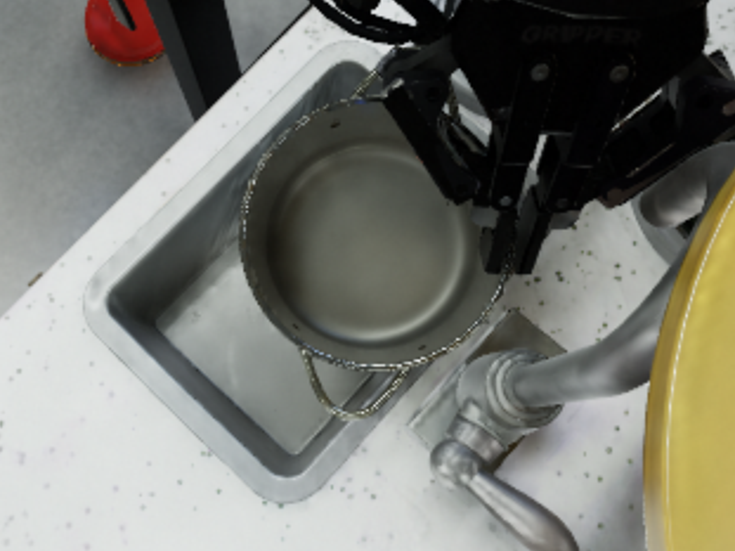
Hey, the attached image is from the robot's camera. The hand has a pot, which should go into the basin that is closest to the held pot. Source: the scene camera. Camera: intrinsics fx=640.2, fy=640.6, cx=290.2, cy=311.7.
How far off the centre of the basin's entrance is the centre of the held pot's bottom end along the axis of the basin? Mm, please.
Unclear at this size: roughly 11 to 50 mm. A closer look would settle it.
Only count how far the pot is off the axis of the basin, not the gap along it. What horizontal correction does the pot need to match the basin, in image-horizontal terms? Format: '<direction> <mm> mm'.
left 29.3 mm
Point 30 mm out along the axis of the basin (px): (317, 238)
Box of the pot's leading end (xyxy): [278, 152, 463, 336]
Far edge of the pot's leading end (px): (376, 151)
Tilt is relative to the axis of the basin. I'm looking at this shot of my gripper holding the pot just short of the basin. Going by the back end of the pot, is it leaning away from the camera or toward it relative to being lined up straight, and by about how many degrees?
Toward the camera, 13.6°
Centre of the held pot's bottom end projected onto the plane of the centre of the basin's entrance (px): (367, 257)
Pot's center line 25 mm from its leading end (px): (372, 240)
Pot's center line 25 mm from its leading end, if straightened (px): (372, 229)
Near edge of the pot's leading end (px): (362, 336)
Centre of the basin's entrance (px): (318, 254)
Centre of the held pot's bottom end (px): (369, 244)
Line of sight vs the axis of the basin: 17.2°
